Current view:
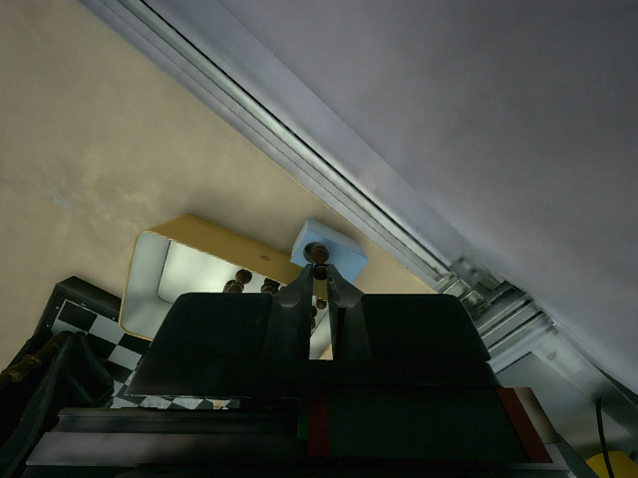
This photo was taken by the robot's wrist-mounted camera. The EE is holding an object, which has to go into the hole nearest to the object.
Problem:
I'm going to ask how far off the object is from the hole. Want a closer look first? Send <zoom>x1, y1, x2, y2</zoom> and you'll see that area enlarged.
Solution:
<zoom>260, 200, 360, 300</zoom>
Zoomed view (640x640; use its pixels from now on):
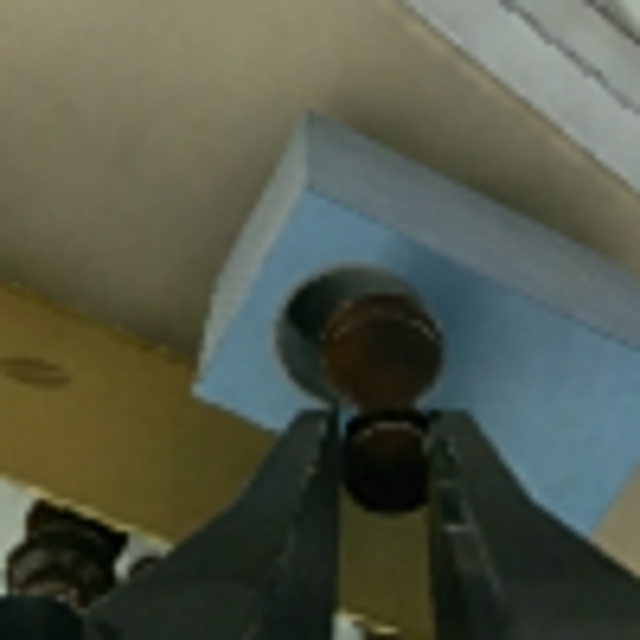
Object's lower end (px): [381, 333]
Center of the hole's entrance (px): [351, 338]
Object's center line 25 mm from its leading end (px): [392, 480]
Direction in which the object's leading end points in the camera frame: [-0.05, -0.63, 0.77]
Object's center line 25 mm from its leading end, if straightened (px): [391, 426]
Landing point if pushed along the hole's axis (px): [380, 322]
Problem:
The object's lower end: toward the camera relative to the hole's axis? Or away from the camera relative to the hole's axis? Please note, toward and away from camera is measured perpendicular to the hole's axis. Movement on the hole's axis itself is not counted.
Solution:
Toward
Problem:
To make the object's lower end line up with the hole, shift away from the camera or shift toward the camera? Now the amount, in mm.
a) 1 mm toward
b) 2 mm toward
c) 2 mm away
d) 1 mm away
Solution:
c
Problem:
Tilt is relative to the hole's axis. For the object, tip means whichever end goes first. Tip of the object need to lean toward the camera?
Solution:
No
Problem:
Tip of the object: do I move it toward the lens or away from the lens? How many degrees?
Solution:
Away from the lens, 18°
